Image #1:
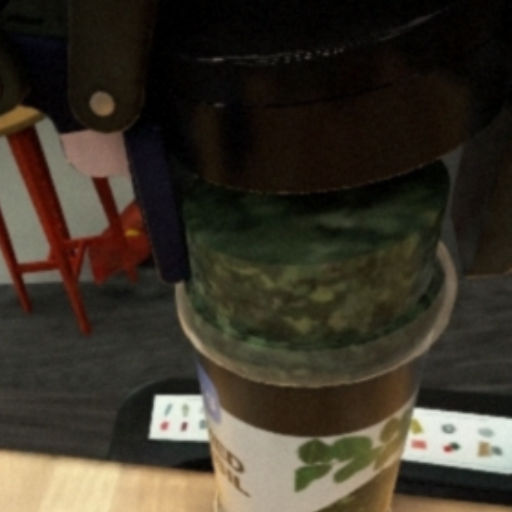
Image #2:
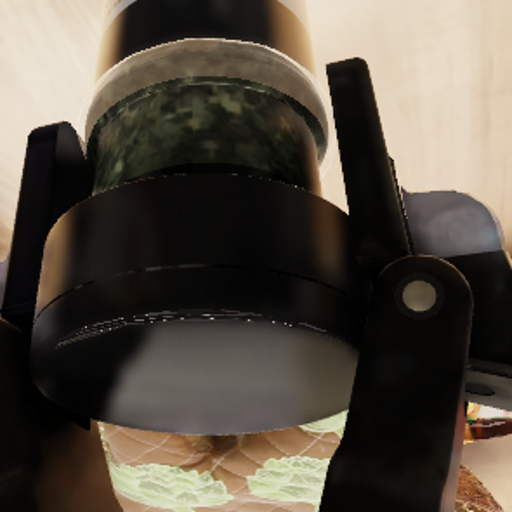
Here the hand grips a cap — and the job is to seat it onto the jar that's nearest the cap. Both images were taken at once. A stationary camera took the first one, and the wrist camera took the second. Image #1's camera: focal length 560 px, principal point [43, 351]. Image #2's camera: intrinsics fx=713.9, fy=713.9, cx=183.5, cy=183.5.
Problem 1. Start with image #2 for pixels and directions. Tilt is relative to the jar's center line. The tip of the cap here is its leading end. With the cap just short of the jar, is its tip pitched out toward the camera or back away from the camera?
Out toward the camera

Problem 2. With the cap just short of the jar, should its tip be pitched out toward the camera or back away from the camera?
Back away from the camera

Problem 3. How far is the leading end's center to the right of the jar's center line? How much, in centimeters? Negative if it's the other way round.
-0.05

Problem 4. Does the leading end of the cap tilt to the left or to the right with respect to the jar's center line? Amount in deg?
0.4 degrees right

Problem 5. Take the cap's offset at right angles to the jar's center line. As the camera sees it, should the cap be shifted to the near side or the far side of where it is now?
the far side
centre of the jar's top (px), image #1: [304, 188]
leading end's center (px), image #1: [320, 104]
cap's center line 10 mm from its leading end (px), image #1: [320, 42]
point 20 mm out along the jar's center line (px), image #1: [306, 71]
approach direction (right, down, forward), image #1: [0.30, 0.68, 0.67]
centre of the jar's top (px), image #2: [207, 237]
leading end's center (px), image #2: [204, 264]
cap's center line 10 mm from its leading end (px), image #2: [205, 324]
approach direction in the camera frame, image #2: [0.01, -0.79, 0.61]
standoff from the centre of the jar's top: 1.07 cm
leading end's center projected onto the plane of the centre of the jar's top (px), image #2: [204, 208]
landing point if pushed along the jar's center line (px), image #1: [317, 161]

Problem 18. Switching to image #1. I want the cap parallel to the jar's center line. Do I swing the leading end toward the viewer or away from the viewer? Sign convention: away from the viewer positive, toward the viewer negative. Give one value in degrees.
-2.4

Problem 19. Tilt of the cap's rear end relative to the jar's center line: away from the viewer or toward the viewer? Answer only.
toward
